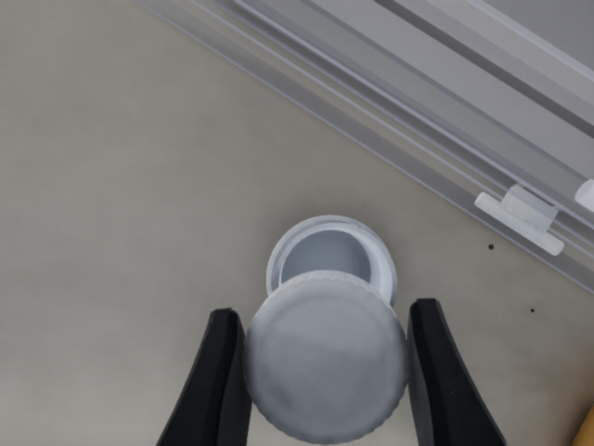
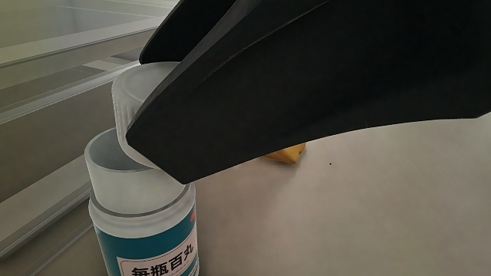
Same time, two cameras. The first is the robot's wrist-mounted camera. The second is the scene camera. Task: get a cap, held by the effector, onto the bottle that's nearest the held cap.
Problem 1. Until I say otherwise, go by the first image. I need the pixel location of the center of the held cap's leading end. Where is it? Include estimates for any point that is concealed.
(326, 343)
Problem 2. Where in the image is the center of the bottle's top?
(335, 284)
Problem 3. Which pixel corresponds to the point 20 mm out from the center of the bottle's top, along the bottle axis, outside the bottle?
(342, 290)
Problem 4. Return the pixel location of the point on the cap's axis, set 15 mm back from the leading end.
(325, 359)
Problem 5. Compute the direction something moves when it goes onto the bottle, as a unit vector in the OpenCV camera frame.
[0.00, 0.04, 1.00]
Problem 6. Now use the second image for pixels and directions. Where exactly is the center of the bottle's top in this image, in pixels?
(136, 144)
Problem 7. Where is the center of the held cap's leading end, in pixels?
(178, 135)
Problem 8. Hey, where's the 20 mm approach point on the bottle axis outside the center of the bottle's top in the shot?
(127, 86)
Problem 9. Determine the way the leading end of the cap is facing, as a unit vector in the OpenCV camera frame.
[-0.13, 0.82, 0.55]
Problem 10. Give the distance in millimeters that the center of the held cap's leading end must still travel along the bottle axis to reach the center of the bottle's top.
4 mm
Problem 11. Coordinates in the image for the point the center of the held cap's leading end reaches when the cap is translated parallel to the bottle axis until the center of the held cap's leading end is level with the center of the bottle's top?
(179, 146)
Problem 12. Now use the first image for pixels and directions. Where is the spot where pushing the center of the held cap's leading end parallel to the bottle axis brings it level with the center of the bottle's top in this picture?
(325, 340)
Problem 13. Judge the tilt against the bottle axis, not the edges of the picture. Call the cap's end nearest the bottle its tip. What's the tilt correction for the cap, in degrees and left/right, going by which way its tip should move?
4° left
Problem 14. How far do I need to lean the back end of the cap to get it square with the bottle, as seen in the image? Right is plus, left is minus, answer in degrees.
4°
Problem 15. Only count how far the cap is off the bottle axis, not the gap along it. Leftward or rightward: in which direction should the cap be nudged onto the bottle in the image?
Rightward
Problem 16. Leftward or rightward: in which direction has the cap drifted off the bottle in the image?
Leftward
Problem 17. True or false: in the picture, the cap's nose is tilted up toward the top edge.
True
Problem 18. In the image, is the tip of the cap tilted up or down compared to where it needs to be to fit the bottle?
up
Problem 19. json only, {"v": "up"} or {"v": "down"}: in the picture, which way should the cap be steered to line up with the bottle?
{"v": "up"}
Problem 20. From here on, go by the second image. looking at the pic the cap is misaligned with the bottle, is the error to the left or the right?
to the right
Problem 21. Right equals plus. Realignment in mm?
-13 mm
